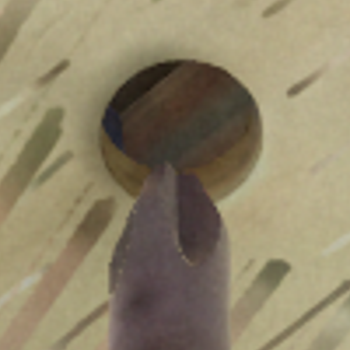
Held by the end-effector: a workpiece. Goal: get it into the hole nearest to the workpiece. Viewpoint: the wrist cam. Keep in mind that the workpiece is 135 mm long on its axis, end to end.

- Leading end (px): (170, 186)
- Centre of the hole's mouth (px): (182, 137)
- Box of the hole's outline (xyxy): [101, 61, 262, 210]
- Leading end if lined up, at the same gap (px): (186, 160)
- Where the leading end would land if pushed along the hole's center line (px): (167, 162)

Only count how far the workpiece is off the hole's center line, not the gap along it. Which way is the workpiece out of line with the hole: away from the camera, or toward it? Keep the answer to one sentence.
It is out of line away from the camera.

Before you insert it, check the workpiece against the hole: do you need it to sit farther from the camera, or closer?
Closer

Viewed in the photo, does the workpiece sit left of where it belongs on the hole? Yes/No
Yes

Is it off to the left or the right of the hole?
left

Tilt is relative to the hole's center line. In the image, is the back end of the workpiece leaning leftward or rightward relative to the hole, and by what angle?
Leftward, 4°

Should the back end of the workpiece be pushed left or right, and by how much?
Right, 4°
